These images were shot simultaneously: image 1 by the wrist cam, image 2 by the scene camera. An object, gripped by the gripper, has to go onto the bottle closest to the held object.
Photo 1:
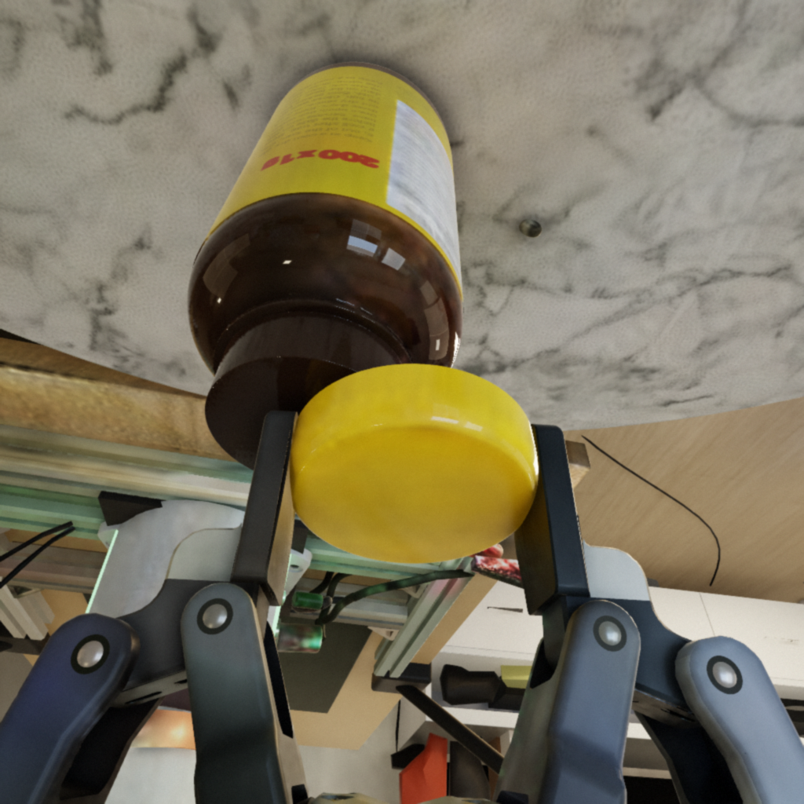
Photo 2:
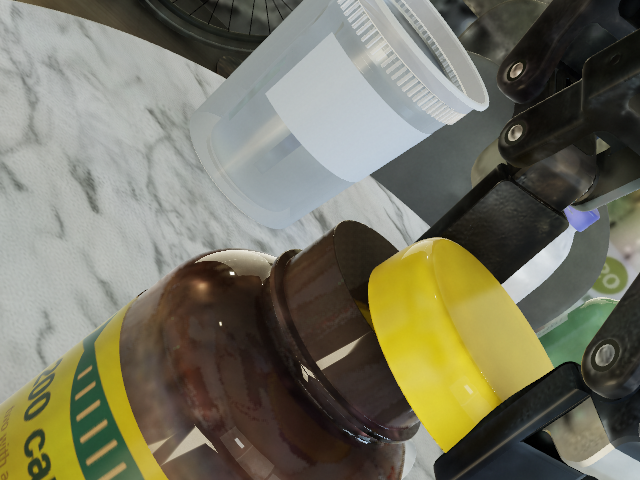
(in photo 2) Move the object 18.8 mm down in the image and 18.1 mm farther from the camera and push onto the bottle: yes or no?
No. That move goes the wrong way. Swing the object's rear end 2 deg up in the image, pivoting on its leading end. Shift the object 18.8 mm up in the image and 18.1 mm farther from the camera. Then push it straight on.
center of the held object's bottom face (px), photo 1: x=412, y=452
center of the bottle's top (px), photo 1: x=306, y=430
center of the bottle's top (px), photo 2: x=402, y=305
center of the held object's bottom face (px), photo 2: x=448, y=376
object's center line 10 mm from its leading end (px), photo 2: x=486, y=353
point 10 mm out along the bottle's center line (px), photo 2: x=436, y=281
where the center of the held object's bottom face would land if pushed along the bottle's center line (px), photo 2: x=426, y=390
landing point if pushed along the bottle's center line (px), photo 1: x=412, y=433

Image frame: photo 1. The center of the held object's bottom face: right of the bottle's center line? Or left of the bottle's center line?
right

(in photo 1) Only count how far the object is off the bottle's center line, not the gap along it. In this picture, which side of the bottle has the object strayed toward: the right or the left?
It has strayed toward the right.
